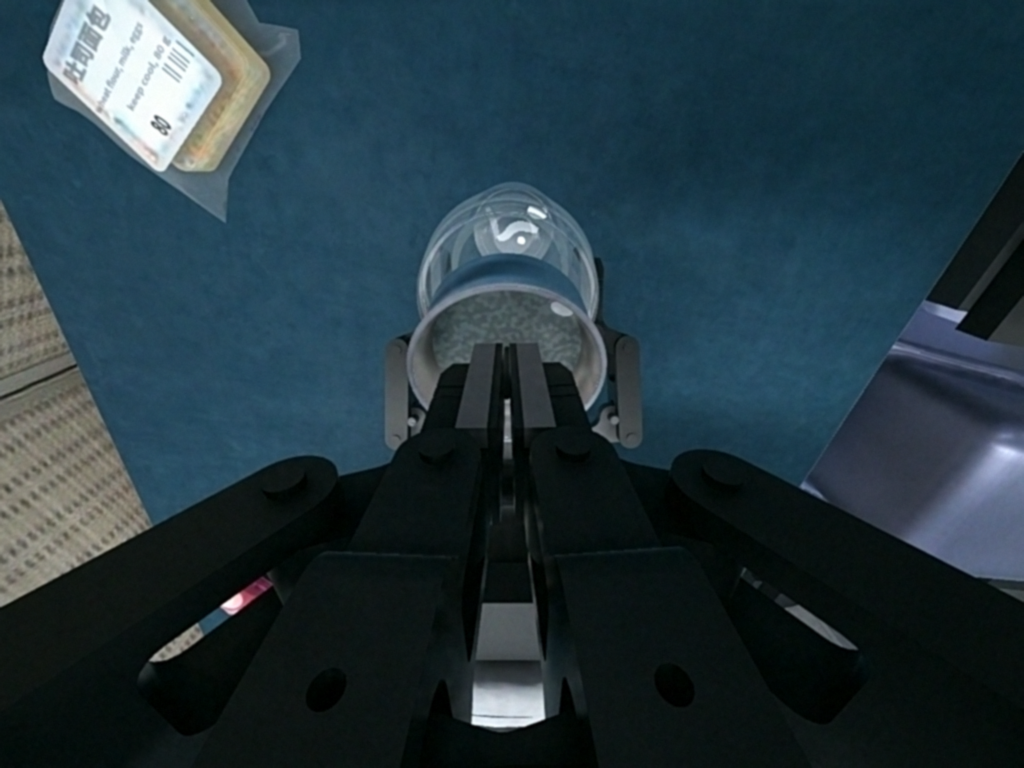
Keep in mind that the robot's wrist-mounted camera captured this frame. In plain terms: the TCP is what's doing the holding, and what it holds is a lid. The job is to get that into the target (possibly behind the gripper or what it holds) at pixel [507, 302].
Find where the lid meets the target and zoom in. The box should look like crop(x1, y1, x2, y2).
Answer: crop(280, 150, 630, 500)
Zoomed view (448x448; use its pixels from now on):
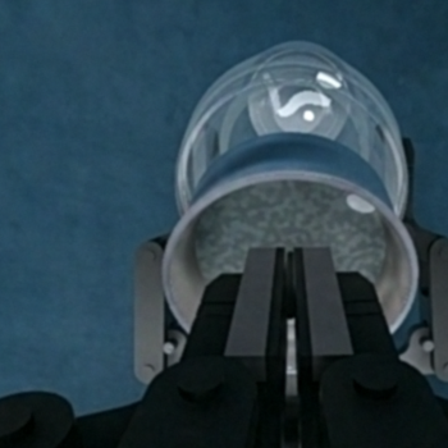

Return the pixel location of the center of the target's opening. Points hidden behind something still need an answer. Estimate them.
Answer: [291, 195]

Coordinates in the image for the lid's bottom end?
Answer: [290, 231]

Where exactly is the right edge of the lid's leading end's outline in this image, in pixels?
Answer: [391, 236]

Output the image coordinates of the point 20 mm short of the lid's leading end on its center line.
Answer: [290, 284]

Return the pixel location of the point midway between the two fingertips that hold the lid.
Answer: [290, 309]

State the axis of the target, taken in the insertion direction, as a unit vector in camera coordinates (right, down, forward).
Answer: [0.01, -0.49, 0.87]

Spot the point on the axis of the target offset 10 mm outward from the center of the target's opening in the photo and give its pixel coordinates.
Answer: [290, 207]

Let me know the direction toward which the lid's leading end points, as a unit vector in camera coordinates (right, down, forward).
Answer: [-0.01, -0.65, 0.76]

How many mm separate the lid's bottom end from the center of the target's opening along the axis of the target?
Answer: 18.3 mm

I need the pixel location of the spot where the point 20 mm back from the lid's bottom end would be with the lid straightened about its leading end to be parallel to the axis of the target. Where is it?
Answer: [288, 267]

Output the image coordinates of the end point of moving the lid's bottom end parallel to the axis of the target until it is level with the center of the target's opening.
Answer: [292, 206]

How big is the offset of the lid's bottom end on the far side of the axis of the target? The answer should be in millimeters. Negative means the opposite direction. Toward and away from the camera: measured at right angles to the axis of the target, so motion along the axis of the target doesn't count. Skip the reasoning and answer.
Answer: 2.8

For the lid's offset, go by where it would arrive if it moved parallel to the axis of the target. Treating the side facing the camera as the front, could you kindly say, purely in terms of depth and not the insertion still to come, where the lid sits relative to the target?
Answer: Behind it

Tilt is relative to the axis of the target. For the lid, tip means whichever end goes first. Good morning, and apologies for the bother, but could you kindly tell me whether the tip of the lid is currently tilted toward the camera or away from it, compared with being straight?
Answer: Toward
